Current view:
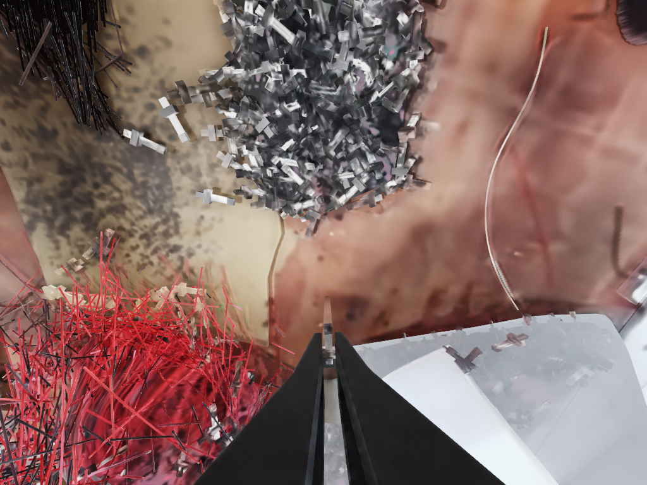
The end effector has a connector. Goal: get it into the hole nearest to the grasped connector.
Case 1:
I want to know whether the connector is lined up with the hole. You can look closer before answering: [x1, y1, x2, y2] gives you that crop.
[280, 280, 380, 380]
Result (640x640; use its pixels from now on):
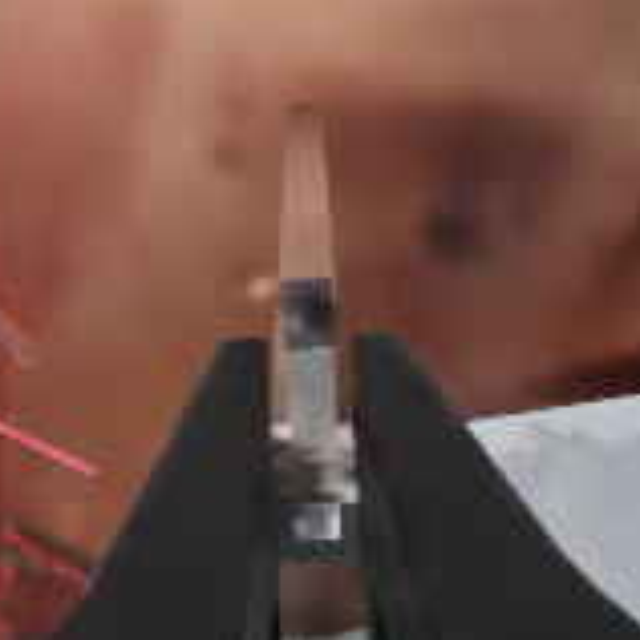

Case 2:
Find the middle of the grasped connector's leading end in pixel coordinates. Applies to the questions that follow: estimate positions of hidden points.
(317, 532)

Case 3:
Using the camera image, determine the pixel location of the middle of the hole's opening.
(310, 529)

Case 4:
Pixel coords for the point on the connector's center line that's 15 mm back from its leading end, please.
(309, 353)

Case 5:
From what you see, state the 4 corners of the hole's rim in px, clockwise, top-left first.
(248, 501), (371, 498), (374, 560), (246, 562)

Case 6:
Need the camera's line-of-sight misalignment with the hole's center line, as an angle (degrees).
43 deg

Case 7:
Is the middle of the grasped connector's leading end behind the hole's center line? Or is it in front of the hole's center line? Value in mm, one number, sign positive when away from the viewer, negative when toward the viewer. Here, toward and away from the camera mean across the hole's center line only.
-2.3

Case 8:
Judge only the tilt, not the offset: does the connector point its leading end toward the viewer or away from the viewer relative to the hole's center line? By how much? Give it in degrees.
toward, 2 deg

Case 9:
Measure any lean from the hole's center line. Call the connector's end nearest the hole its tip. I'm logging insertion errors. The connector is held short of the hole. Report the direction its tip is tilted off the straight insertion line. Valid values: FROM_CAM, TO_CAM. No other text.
TO_CAM

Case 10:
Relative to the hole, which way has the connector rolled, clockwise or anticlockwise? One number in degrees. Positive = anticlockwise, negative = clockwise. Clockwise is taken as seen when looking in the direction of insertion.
+1

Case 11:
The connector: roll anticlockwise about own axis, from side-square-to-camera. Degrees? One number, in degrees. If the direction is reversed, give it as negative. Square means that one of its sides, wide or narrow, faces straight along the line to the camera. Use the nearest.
0
